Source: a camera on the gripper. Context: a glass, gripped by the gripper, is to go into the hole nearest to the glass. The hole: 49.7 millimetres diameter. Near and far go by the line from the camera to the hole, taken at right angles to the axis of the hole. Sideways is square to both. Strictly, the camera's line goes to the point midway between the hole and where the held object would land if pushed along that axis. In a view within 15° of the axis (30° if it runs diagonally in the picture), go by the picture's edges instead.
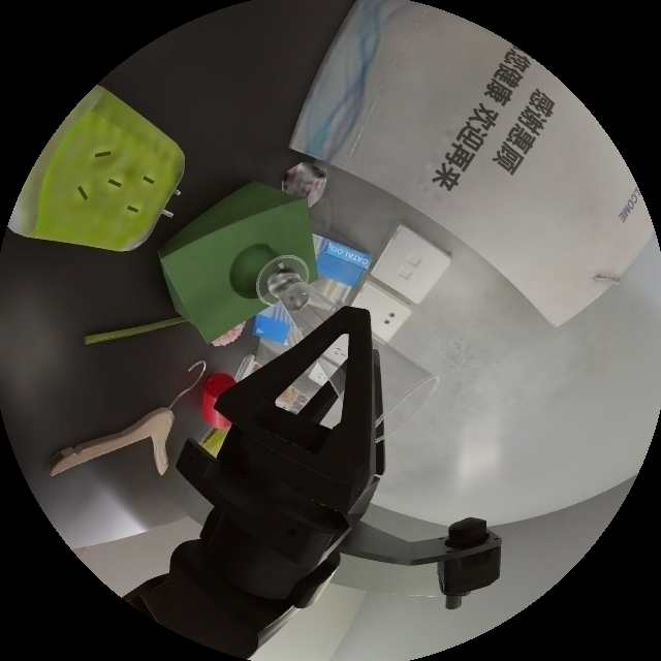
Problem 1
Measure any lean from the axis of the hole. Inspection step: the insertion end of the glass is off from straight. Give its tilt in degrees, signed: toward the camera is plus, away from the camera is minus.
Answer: -4.0°
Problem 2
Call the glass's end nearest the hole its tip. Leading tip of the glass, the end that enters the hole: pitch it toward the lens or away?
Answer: Toward the lens
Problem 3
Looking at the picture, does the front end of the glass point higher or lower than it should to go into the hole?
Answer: higher
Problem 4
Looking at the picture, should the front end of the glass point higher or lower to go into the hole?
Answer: lower
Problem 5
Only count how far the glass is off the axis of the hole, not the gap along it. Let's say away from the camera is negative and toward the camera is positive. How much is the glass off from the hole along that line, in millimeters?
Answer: -15.1 mm
